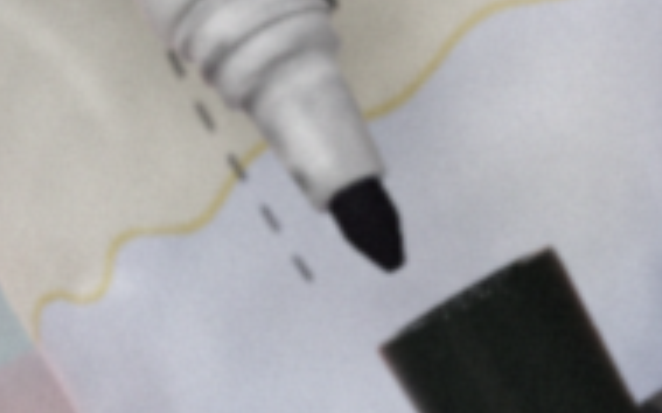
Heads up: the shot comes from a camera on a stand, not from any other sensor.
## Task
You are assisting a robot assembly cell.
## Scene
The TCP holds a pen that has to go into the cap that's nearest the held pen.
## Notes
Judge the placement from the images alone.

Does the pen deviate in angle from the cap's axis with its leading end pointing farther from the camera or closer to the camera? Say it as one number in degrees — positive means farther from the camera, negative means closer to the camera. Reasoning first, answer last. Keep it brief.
If it were straight, the pen would be seen about 90° from end-on
It's seen about 99° from end-on
Its rear end leans 99 - 90 = 9° farther from the camera, so its leading end points closer to the camera
=> -9
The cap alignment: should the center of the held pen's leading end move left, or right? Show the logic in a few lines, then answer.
Leading end at [396, 268], cap at [462, 295]
Gap along the axis ≈ 4.4 mm
Pushed straight in, it lands at [423, 313]
Its miss has a component of 42.8 px left
Scale that way ≈ 12.1 px/mm
Offset = 42.8 / 12.1 = 3.5 mm
=> right
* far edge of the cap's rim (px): [460, 293]
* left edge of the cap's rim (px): [393, 336]
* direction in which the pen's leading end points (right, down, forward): [0.50, 0.86, -0.01]
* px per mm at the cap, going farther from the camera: 0.5
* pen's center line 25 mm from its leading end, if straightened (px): [242, 6]
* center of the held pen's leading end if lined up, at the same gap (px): [434, 246]
